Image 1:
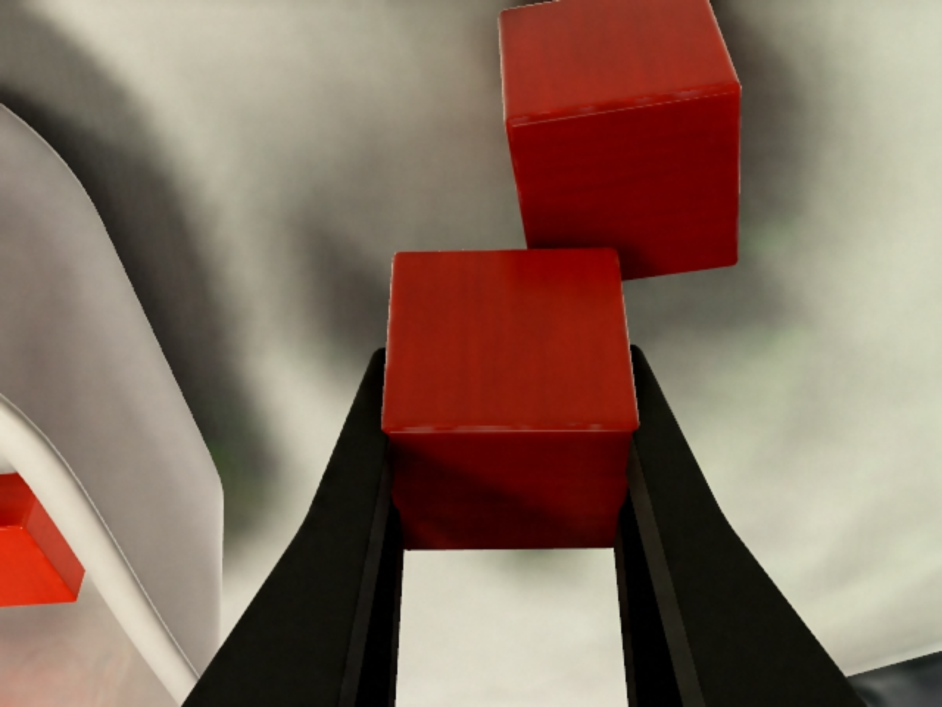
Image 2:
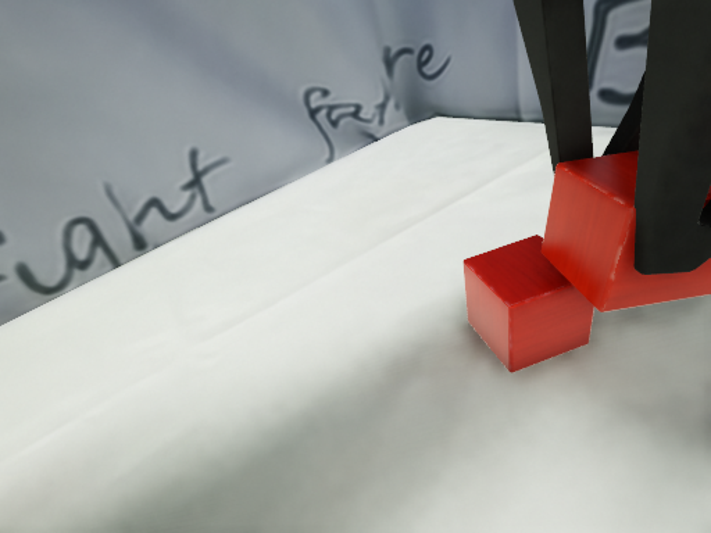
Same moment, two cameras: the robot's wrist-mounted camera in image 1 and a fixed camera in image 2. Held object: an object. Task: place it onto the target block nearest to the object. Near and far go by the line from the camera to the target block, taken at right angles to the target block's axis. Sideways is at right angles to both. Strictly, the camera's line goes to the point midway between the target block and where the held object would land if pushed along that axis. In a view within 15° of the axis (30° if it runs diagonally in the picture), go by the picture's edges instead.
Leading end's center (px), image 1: (504, 319)
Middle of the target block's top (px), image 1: (629, 200)
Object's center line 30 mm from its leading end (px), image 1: (509, 490)
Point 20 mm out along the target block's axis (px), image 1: (648, 295)
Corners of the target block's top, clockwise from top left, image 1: (502, 121), (743, 83), (740, 269), (534, 297)
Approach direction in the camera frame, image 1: [-0.01, -0.71, 0.70]
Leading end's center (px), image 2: (617, 272)
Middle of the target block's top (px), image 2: (525, 265)
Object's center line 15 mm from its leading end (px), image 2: (631, 227)
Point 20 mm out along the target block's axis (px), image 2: (526, 213)
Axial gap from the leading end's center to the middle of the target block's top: 3 mm
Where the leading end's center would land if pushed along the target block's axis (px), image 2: (616, 281)
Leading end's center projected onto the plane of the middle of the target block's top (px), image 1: (503, 304)
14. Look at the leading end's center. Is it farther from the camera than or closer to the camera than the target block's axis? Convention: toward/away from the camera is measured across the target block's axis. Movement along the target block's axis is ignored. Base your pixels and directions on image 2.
Closer
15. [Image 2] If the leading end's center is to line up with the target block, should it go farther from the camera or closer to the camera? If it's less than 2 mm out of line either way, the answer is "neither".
Farther
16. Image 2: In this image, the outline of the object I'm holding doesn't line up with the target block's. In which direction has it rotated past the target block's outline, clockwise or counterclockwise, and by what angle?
Clockwise, 8.7°.
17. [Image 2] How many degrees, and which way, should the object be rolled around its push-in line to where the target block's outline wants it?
8.7° counterclockwise.
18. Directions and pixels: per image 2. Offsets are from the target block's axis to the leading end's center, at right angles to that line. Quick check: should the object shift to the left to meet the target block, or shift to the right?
It should shift to the left.
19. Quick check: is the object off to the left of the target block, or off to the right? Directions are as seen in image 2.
It's off to the right.
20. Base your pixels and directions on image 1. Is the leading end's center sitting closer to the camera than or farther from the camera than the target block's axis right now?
Farther
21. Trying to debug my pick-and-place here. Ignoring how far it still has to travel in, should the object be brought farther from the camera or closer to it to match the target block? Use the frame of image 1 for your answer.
Closer
